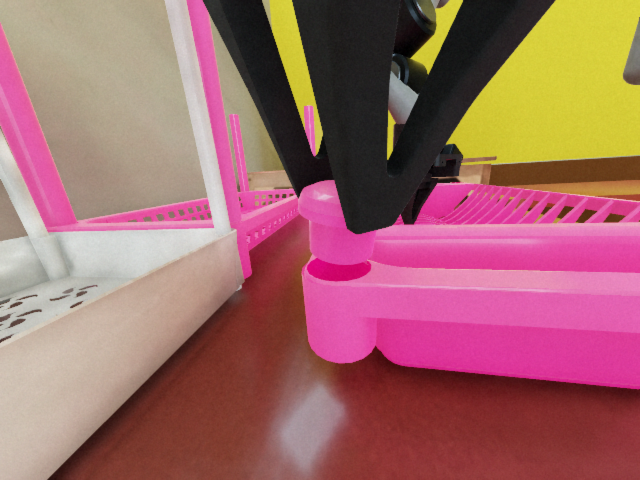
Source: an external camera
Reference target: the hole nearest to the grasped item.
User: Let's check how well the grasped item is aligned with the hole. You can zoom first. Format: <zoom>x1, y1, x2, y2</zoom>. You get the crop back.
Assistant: <zoom>270, 180, 400, 310</zoom>
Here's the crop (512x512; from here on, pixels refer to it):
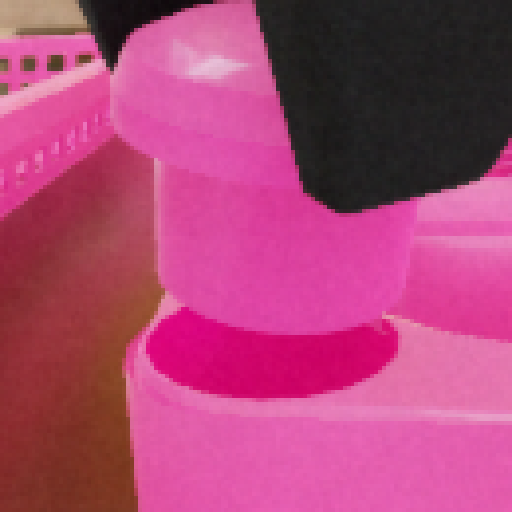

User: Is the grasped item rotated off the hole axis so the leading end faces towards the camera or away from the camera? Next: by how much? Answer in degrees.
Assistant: away, 9 degrees

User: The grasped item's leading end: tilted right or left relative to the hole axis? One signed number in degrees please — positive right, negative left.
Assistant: -6
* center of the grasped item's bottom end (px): (279, 267)
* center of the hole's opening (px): (270, 339)
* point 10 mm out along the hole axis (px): (266, 238)
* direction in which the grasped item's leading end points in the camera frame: [-0.03, 0.89, 0.45]
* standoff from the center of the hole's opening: 7.8 mm
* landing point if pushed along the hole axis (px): (281, 346)
